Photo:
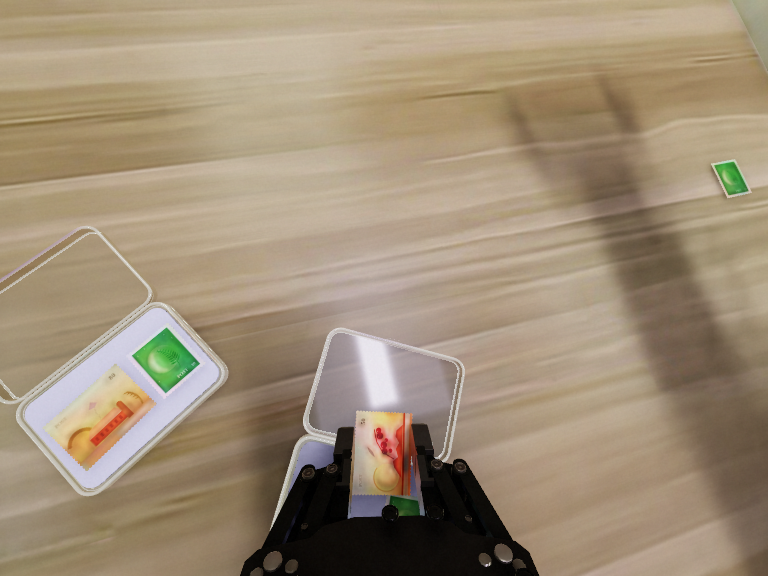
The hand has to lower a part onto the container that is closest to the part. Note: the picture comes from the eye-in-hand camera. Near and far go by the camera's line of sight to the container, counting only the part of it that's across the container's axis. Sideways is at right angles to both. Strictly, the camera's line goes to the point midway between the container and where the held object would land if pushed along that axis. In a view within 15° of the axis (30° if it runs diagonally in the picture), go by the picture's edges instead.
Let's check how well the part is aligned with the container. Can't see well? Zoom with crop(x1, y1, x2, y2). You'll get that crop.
crop(180, 206, 550, 576)
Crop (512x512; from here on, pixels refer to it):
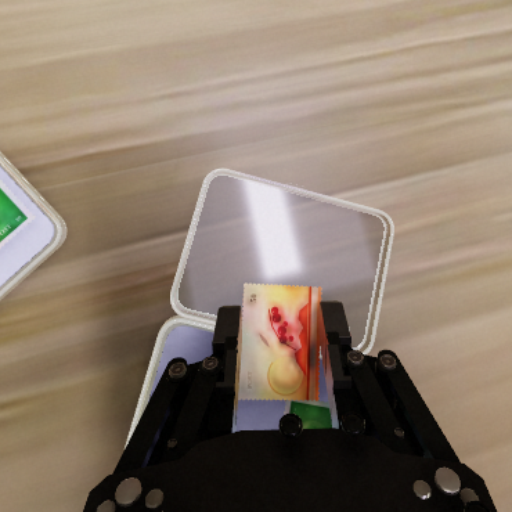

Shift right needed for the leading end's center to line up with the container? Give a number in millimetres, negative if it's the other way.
-3.6

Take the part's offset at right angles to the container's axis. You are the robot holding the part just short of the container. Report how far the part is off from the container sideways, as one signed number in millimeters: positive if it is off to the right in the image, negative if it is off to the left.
+3.6 mm

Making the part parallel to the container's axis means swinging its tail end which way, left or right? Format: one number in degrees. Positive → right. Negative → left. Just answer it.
5.6

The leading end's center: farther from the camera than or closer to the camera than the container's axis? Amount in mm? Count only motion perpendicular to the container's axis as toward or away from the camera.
Farther, 2.0 mm

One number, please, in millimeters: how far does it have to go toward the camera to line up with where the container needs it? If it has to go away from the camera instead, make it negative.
+2.0 mm

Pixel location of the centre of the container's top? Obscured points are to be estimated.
[269, 338]

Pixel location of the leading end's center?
[280, 340]

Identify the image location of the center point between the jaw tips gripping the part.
[280, 319]

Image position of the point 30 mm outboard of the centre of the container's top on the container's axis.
[279, 363]

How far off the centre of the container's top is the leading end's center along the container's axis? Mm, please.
Unclear when looking along the axis: about 0 to 9 mm. A look from the side would help.

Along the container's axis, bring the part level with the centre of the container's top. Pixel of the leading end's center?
[279, 338]

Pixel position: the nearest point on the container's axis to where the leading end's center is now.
[269, 340]
